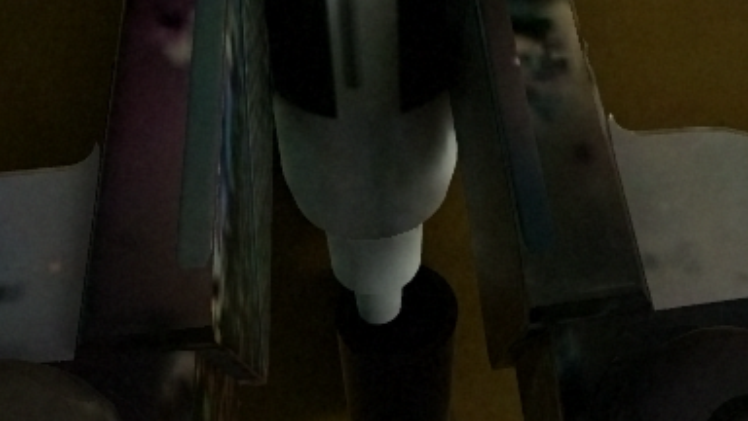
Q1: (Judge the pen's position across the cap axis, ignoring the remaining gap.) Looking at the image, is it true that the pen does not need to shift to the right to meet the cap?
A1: No
